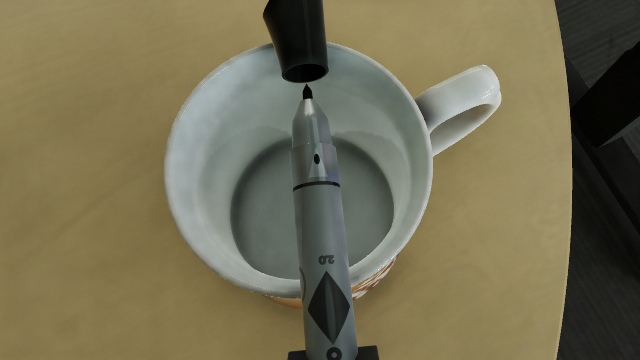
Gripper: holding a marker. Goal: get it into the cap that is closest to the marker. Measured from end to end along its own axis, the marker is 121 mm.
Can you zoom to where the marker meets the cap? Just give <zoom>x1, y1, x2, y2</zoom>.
<zoom>250, 40, 370, 160</zoom>
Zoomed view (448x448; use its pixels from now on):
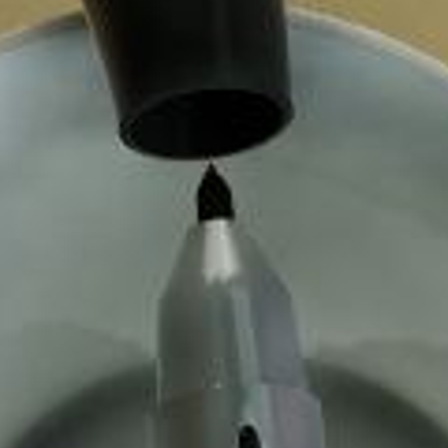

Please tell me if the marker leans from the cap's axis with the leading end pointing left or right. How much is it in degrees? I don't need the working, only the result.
right, 0.9°

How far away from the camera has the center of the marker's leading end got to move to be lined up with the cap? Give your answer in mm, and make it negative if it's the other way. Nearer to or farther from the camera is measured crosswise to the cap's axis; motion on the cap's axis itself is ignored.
1.6

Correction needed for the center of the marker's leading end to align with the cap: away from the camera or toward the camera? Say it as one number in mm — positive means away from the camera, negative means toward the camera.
1.6

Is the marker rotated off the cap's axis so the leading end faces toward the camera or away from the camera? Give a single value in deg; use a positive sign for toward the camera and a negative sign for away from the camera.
-1.5

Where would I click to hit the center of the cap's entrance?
(206, 123)

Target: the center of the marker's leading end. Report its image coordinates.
(210, 161)

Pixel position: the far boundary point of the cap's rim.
(210, 156)

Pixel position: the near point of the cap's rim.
(202, 88)

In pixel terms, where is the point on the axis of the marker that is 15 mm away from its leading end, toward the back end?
(225, 317)

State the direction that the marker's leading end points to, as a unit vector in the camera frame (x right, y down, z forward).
[-0.09, -0.95, 0.28]

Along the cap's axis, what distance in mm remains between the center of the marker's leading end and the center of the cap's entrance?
4.5 mm

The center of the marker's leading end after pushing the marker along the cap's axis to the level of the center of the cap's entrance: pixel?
(205, 115)

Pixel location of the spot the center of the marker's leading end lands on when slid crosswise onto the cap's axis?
(211, 169)

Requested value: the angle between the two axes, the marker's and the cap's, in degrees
1.7°
